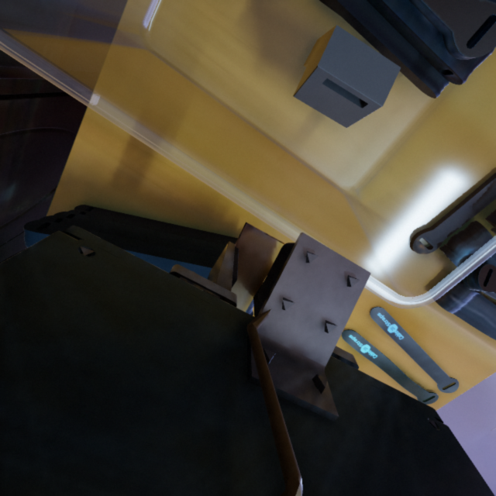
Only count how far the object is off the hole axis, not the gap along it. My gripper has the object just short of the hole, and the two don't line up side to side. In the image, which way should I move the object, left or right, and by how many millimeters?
Right, 7.9 mm
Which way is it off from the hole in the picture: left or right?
Left
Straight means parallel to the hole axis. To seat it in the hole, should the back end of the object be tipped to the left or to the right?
right
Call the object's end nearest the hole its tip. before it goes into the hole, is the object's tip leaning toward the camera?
yes
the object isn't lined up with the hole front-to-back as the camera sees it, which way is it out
forward, toward the camera
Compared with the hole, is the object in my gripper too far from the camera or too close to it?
It's too close to the camera.
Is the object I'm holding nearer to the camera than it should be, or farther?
It's nearer than it should be.
